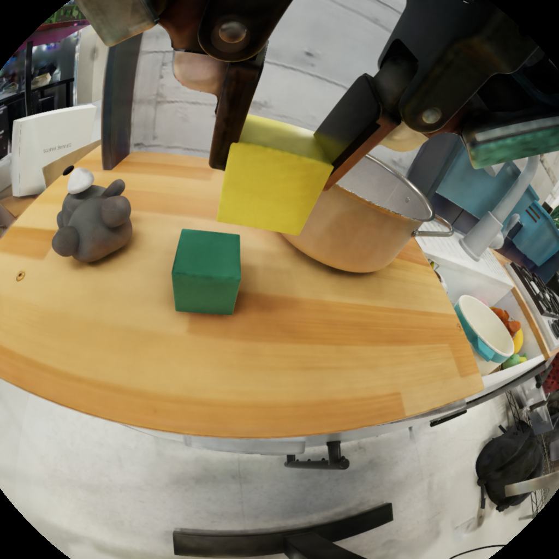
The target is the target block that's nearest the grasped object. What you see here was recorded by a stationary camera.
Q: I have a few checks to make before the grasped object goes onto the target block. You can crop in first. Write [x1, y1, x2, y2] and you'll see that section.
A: [90, 90, 370, 370]
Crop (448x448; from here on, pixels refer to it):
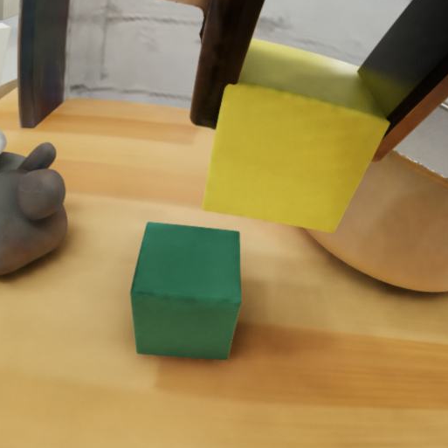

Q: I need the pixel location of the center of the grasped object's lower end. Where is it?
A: (269, 182)

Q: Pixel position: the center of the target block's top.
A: (189, 257)

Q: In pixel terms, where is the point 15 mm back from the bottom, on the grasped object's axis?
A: (287, 128)

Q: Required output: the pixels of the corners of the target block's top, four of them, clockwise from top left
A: (146, 220), (240, 230), (242, 303), (128, 293)

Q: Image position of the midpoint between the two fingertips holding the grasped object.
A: (289, 115)

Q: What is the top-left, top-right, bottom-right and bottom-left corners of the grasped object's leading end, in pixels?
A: (216, 140), (322, 161), (334, 234), (201, 211)

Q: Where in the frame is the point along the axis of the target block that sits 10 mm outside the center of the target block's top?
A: (192, 230)

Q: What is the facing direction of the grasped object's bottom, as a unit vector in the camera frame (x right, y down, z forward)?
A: [-0.30, 0.56, 0.77]

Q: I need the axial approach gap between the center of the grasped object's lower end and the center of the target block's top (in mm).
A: 28.2 mm

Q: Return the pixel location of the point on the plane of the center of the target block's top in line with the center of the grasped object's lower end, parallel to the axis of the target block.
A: (247, 265)

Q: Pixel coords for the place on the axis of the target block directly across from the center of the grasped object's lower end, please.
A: (200, 170)

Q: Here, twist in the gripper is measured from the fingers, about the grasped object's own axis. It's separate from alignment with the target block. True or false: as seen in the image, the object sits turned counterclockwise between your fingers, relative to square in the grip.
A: False

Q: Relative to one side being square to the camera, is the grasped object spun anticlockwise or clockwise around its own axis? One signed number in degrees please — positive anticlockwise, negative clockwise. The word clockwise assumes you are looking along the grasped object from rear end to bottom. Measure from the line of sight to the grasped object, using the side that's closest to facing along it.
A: 10

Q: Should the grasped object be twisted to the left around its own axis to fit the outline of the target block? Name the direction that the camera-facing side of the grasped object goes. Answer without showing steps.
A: no

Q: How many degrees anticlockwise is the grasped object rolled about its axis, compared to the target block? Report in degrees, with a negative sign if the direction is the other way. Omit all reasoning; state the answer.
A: -3

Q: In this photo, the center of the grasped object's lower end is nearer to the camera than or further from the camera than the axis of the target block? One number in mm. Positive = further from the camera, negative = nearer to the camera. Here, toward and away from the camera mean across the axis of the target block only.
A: 0.9

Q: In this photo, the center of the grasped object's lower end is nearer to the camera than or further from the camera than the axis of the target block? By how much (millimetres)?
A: further, 0.9 mm

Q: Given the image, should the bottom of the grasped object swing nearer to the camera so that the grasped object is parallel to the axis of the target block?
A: yes

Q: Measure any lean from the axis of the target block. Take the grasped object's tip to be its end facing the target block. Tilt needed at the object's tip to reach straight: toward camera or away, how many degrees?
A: Toward, 5°
